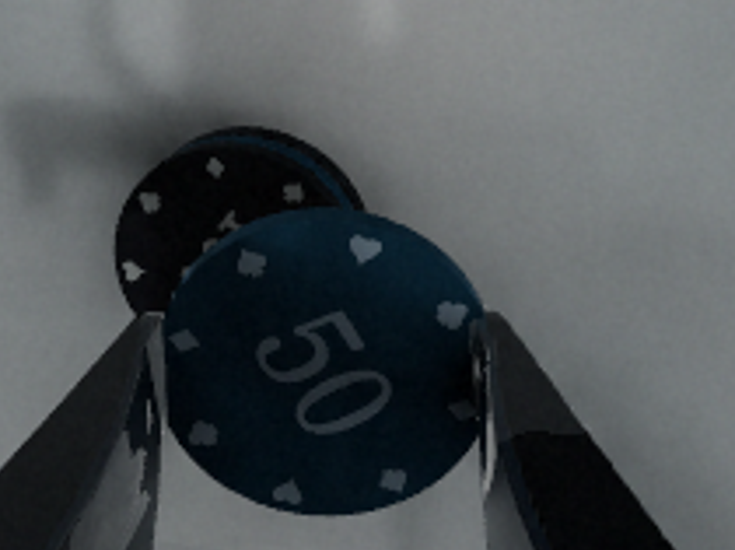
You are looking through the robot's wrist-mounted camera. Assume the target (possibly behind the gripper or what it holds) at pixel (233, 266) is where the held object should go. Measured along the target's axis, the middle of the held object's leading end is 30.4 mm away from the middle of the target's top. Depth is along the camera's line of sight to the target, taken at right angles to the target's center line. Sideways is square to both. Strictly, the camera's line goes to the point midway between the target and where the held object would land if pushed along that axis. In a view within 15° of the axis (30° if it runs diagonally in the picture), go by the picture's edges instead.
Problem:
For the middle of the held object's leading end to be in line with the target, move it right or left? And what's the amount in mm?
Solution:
Left, 16.2 mm

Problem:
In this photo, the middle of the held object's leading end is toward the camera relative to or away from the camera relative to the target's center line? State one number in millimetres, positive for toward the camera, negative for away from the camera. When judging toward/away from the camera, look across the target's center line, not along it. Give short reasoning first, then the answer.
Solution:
Leading end at (326, 358), target at (233, 266)
Gap along the axis ≈ 30.4 mm
Pushed straight on, it lands at (366, 234)
Its miss has a component of 86.2 px toward the camera
Scale that way ≈ 5.92 px/mm
Offset = 86.2 / 5.92 = 14.6 mm
Answer: 14.6

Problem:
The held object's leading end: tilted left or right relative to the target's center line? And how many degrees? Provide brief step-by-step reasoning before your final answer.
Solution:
Leading end at (326, 358)
10 mm back along its center line: (321, 419)
If it were straight, that would be at (307, 416)
The difference has a component of 13.7 px right
At about 9.6 px/mm, that's 13.7 / 9.6 = 1.4 mm
Its rear end leans asin(1.4 / 10) = 8° that way, so its leading end points left
Answer: Left, 8°
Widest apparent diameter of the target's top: 252 px
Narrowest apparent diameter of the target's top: 218 px
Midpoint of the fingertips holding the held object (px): (325, 356)
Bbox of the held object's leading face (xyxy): [160, 208, 492, 496]
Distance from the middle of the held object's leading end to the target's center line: 21.8 mm
